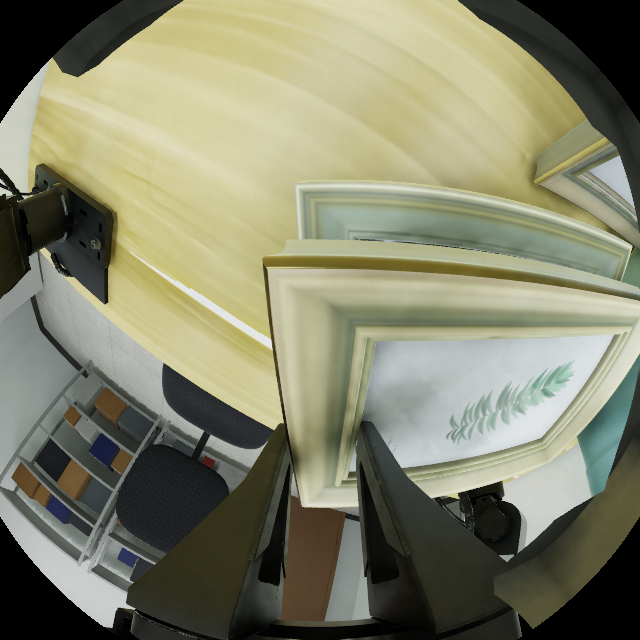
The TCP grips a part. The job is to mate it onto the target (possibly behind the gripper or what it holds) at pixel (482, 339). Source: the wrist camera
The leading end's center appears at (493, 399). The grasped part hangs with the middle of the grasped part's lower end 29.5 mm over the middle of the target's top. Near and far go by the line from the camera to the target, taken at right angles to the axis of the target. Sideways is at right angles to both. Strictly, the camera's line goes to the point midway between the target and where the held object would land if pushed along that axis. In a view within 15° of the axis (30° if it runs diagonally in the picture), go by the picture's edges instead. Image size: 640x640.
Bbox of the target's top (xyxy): [292, 182, 633, 415]
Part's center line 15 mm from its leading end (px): (506, 423)
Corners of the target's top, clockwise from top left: (292, 182), (633, 245), (547, 415), (311, 408)
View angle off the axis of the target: 43 degrees
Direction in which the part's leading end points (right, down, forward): [0.01, -0.55, 0.84]
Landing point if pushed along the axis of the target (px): (479, 359)
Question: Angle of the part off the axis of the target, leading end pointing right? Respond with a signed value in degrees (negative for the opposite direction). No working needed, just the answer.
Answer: -8
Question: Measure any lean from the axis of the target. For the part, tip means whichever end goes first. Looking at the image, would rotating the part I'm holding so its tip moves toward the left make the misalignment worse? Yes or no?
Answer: Yes
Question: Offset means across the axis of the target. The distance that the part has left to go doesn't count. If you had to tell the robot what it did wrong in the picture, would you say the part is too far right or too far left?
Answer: I'd say it's too far left.
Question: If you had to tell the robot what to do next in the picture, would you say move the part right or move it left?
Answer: I'd say move it right.
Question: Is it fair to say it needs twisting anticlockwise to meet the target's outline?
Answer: Yes
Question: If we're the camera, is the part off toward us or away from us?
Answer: away from us
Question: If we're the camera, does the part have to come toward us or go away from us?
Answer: toward us
